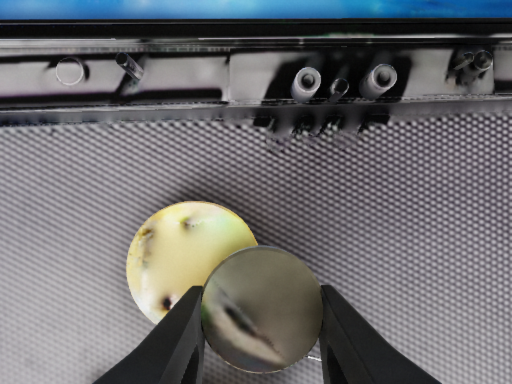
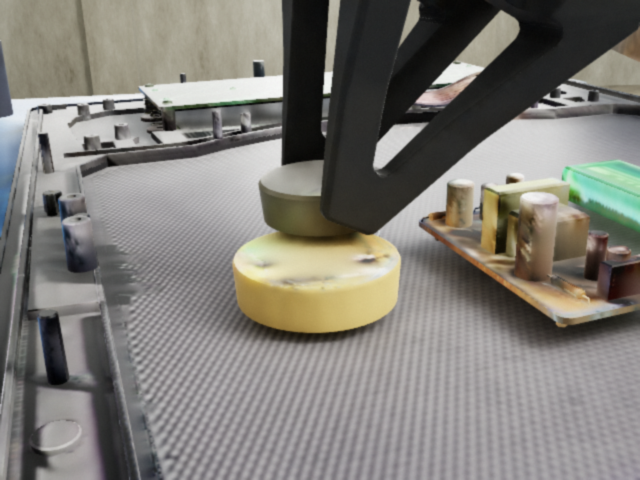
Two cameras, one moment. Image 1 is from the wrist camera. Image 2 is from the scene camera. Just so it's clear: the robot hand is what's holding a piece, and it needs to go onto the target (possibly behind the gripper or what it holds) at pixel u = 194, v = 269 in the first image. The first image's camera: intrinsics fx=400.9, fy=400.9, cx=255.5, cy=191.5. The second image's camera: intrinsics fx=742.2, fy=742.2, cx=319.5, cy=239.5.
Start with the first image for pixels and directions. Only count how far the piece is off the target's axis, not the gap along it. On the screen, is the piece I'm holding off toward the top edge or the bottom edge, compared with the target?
bottom
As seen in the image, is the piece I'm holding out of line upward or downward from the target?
downward
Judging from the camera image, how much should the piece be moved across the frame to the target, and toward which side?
19.2 mm toward the left
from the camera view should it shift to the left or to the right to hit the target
to the left
